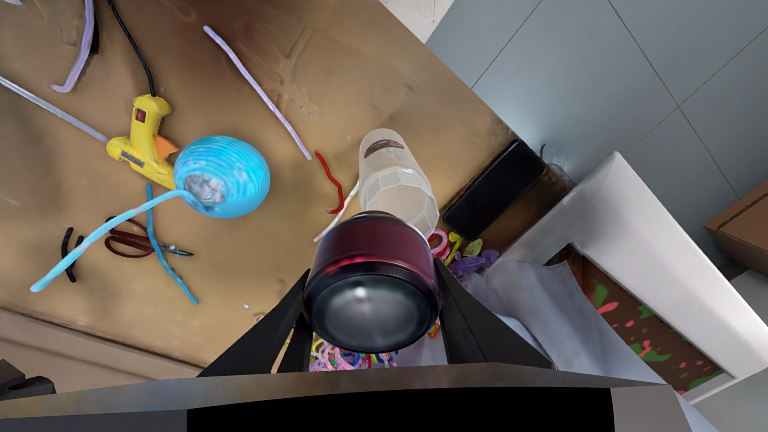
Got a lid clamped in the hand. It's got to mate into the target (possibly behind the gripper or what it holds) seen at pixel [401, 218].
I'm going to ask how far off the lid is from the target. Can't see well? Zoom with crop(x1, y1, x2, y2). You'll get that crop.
crop(210, 130, 470, 390)
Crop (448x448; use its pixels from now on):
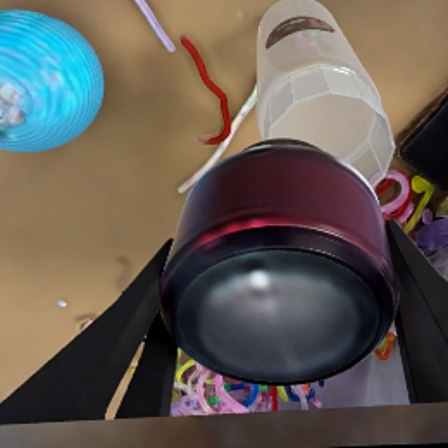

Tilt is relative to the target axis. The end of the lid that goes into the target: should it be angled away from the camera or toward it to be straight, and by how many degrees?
Away from the camera, 2°

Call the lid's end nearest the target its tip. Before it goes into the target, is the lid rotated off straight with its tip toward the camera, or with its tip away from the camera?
It's rotated with its tip toward the camera.

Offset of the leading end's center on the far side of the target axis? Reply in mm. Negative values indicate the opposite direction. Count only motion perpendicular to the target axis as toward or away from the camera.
-8

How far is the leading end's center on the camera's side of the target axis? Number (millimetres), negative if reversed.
+8

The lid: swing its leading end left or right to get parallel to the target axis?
Left

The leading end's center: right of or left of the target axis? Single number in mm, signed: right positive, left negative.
-22

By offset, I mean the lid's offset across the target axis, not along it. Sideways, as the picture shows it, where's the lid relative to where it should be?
Too far left

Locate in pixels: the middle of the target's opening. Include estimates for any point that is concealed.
[330, 152]

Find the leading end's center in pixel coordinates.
[284, 185]

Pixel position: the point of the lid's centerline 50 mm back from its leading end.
[280, 282]

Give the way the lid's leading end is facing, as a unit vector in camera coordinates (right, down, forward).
[-0.01, -0.52, 0.86]

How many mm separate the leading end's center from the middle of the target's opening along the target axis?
32 mm

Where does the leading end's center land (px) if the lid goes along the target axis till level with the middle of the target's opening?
[280, 147]

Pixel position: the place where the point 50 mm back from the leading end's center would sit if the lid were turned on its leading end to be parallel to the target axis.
[292, 275]
